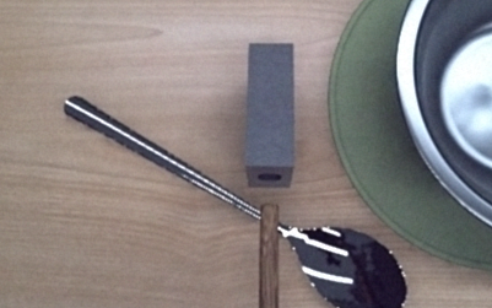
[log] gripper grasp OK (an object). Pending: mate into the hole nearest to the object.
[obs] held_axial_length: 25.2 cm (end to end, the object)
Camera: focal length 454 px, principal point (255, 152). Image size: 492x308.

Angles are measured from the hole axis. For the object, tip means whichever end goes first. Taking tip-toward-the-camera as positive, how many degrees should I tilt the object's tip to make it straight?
6.4 degrees
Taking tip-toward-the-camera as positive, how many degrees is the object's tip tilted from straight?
-6.4 degrees
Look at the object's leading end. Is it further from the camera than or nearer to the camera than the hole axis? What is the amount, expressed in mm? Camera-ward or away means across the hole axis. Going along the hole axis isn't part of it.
further, 3.3 mm
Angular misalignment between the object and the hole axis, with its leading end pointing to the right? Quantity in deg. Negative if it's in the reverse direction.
-0.3
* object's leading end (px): (269, 205)
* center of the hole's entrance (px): (269, 177)
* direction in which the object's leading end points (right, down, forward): [0.02, -0.89, 0.45]
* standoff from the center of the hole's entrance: 10.5 mm
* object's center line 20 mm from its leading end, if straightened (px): (268, 257)
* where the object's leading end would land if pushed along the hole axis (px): (269, 179)
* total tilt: 6.4°
